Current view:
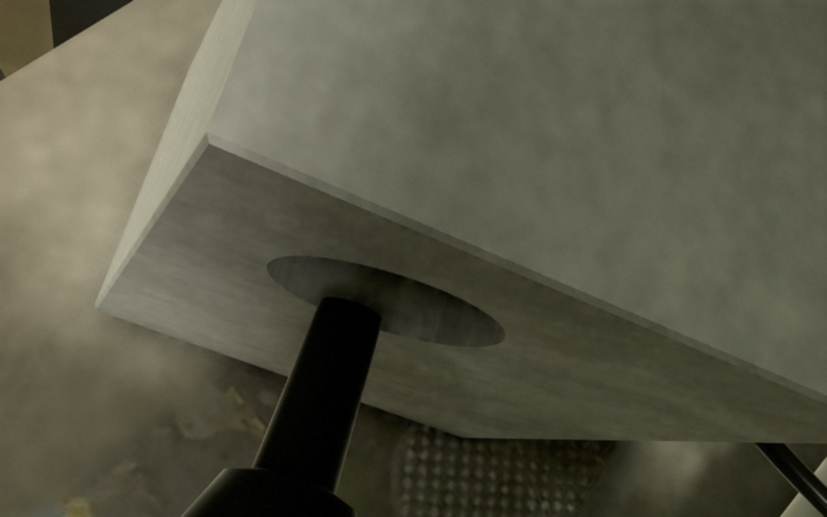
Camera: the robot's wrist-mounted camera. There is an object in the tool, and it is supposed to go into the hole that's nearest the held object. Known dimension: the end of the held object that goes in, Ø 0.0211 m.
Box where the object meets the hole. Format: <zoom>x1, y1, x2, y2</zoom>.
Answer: <zoom>200, 57, 660, 517</zoom>
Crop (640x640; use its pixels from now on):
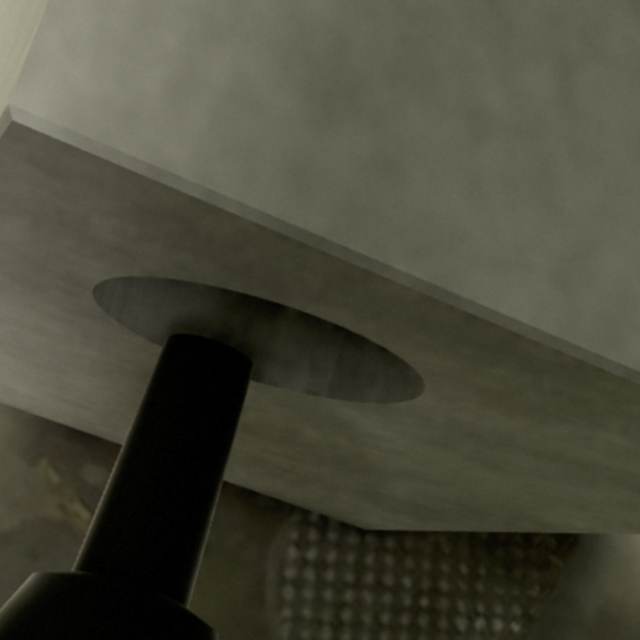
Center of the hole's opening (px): [257, 344]
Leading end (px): [209, 354]
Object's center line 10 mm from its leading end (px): [168, 475]
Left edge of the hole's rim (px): [92, 294]
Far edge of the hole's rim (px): [244, 378]
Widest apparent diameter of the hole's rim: 346 px
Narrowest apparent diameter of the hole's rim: 81 px
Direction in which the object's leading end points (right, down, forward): [0.28, -0.88, 0.39]
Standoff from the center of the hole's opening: 1.8 mm
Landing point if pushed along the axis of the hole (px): [216, 333]
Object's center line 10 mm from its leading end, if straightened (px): [170, 478]
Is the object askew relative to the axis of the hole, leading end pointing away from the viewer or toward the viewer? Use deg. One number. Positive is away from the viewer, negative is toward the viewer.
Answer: 6
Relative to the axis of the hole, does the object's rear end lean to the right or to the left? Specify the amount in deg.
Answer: 1° left
